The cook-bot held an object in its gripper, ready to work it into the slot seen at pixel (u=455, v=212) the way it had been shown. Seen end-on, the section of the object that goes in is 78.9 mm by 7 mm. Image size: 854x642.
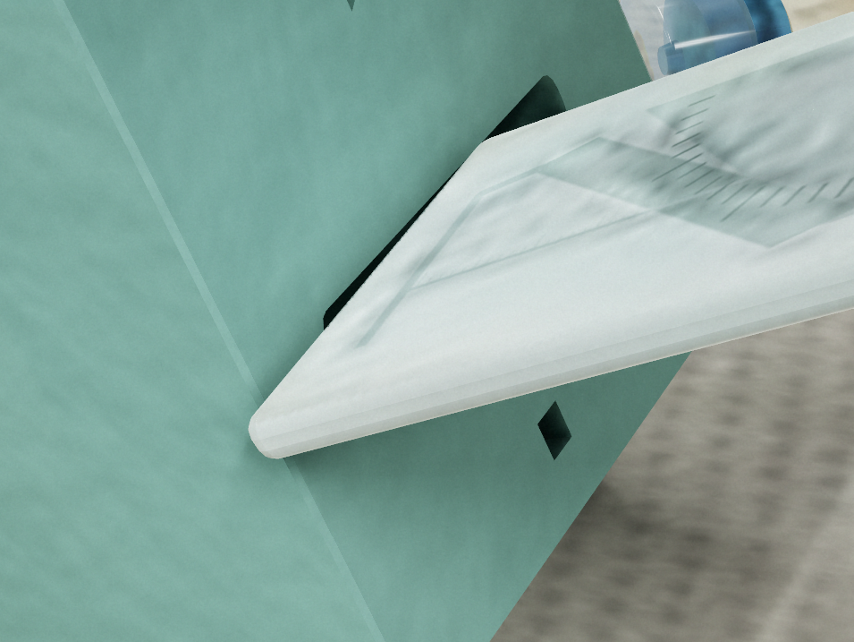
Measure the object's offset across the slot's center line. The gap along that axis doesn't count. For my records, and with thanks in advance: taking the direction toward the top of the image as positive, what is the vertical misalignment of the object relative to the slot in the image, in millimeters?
-9.6 mm
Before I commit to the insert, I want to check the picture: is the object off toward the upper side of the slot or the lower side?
It's off toward the lower side in the picture.
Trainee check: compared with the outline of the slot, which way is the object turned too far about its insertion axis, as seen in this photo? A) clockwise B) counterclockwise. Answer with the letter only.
B
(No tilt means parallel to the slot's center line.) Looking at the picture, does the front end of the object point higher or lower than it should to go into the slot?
lower
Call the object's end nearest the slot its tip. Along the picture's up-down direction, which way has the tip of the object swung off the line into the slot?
Downward
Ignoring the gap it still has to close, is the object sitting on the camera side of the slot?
Yes
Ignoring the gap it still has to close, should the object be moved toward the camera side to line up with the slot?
No
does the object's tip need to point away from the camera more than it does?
no
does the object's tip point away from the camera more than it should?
yes
